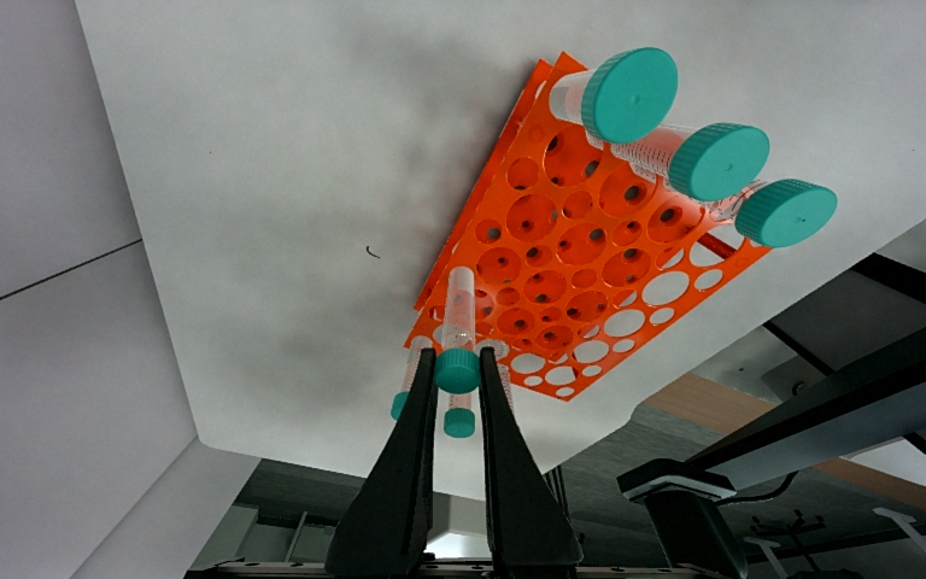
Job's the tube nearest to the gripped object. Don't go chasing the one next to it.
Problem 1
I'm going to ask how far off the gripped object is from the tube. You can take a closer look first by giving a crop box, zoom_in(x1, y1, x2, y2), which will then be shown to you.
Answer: zoom_in(390, 300, 520, 430)
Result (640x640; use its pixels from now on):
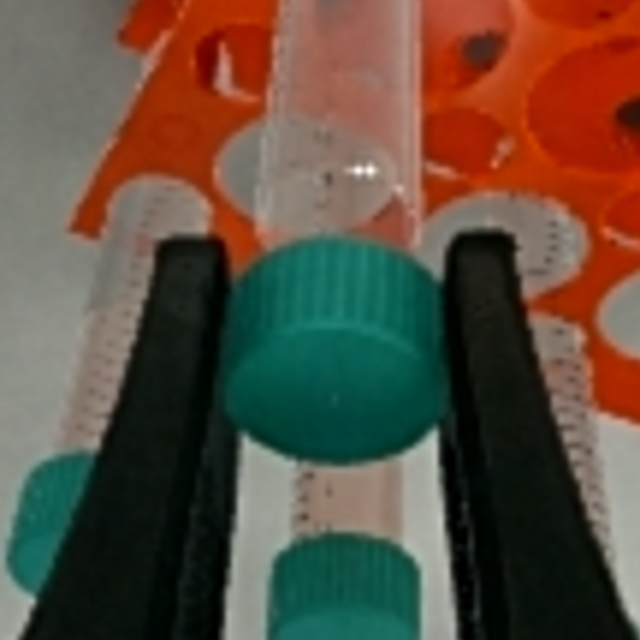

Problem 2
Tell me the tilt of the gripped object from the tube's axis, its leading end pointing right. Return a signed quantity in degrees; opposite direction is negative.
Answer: 0

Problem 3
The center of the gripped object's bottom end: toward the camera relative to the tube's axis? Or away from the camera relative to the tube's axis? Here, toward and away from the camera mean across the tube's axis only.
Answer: away

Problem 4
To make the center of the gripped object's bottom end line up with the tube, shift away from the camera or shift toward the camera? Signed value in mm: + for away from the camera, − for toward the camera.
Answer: -5.6
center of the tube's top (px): [337, 225]
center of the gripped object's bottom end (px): [338, 308]
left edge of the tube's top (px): [253, 220]
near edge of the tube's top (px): [340, 164]
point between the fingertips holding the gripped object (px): [338, 263]
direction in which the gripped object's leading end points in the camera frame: [0.03, -0.59, 0.81]
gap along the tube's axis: 5.6 mm
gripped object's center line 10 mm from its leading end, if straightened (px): [334, 397]
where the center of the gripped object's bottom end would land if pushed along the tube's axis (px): [340, 263]
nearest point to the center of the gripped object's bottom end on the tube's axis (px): [335, 270]
